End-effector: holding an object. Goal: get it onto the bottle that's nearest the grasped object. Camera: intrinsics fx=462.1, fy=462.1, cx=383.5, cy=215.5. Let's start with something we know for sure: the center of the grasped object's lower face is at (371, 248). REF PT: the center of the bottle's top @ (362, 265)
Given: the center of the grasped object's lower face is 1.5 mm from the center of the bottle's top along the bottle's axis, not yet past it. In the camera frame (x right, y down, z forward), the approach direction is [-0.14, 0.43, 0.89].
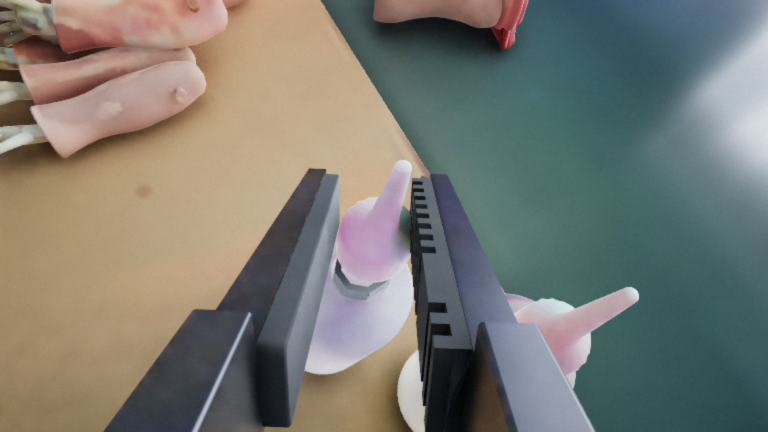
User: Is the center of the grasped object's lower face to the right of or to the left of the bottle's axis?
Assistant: Right
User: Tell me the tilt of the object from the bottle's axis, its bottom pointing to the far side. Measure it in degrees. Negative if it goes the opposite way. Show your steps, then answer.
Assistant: Bottom at (371, 248)
30 mm back along its center line: (395, 180)
If it were straight, that would be at (393, 182)
The difference has a component of 2.7 px to the far side
At about 5.13 px/mm, that's 2.7 / 5.13 = 0.5 mm
Its upper end leans asin(0.5 / 30) = 1° that way, so its bottom points to the near side
=> -1
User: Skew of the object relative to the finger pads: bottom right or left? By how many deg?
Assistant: Left, 8 degrees
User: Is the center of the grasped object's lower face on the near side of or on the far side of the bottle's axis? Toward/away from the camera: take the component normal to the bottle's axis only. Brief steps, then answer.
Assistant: Bottom at (371, 248), bottle at (362, 265)
Gap along the axis ≈ 1.5 mm
Pushed straight on, it lands at (371, 251)
Its miss has a component of 16.5 px to the far side
Scale that way ≈ 4.15 px/mm
Offset = 16.5 / 4.15 = 4.0 mm
=> Far side
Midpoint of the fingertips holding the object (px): (376, 200)
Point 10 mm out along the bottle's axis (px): (367, 249)
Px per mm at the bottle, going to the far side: 4.2
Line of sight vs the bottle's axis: 20 degrees
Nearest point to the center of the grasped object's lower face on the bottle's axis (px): (363, 263)
